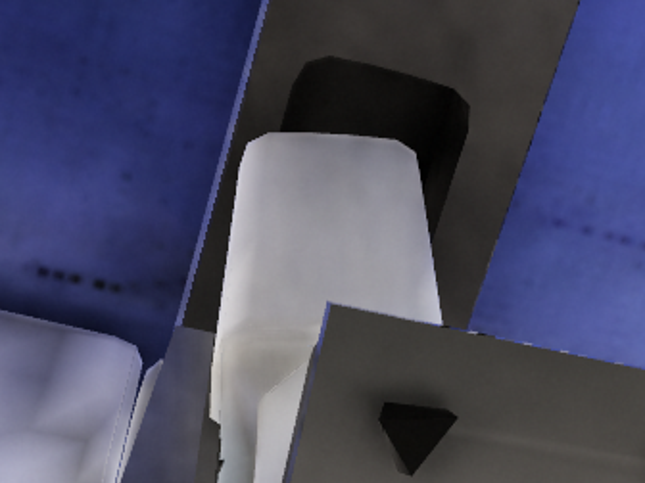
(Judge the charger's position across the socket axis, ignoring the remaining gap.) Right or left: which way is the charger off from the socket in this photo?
It's off to the left.

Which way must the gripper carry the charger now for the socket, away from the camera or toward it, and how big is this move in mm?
Toward the camera, 7.9 mm.

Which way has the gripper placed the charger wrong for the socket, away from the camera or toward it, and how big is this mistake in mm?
Away from the camera, 7.9 mm.

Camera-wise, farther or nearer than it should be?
Farther

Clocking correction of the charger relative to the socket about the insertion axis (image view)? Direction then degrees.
CW 12 deg

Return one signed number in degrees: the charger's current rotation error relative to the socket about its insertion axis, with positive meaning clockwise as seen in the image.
-12
